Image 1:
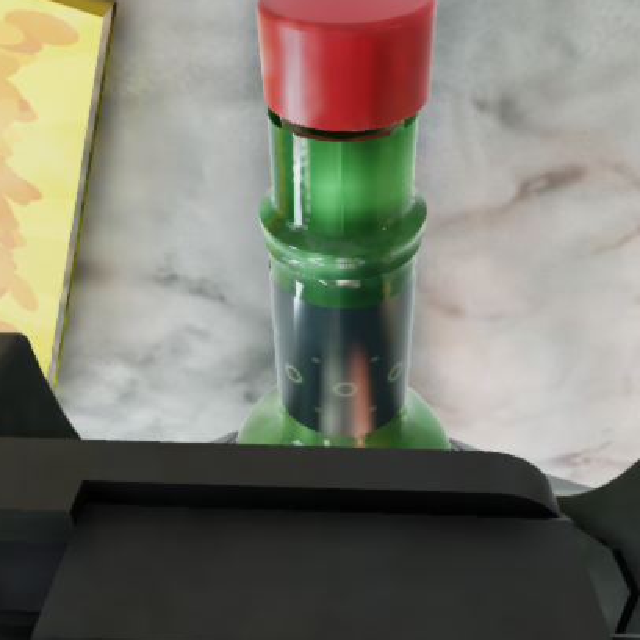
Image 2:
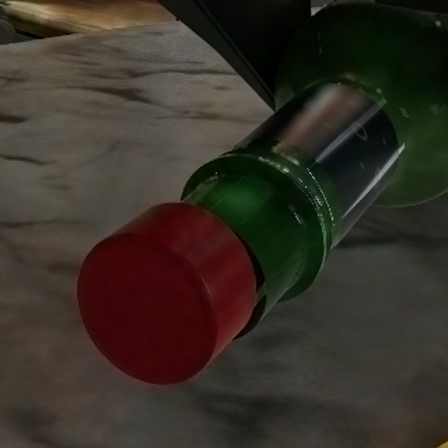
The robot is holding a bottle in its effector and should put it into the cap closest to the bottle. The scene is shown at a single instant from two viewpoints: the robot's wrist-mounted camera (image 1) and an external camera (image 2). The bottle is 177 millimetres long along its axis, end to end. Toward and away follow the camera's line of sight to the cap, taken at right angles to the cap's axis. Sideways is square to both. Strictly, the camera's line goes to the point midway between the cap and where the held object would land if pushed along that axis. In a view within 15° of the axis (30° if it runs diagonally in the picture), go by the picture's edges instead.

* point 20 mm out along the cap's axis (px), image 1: (347, 203)
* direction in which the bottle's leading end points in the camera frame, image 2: [-0.49, 0.29, -0.82]
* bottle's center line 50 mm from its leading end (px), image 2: (322, 158)

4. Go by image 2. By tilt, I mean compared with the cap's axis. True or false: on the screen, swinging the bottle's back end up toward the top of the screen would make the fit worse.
True

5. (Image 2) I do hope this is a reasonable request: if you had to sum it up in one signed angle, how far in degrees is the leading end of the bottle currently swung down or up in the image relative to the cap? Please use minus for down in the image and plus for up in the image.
-2°
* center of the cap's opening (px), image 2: (187, 274)
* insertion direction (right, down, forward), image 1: [-0.04, -0.81, -0.58]
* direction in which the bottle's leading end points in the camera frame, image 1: [-0.02, -0.85, -0.52]
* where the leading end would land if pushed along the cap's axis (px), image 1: (342, 83)
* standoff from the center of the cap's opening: 3.9 mm

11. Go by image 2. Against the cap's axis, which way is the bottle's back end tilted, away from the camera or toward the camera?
toward
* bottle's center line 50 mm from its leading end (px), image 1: (342, 352)
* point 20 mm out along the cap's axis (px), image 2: (242, 227)
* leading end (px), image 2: (201, 277)
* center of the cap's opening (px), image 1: (346, 90)

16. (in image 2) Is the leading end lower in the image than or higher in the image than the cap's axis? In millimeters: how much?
lower, 1.8 mm

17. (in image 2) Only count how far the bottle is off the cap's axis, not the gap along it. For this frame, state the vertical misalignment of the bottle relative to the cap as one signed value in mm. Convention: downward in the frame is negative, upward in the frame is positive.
-1.8 mm
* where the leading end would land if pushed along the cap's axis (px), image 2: (190, 287)
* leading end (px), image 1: (342, 108)

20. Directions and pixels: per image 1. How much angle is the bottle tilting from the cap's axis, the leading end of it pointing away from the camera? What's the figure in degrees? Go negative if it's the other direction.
4

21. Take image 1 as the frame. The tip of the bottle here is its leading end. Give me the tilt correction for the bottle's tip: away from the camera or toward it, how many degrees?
Toward the camera, 4°
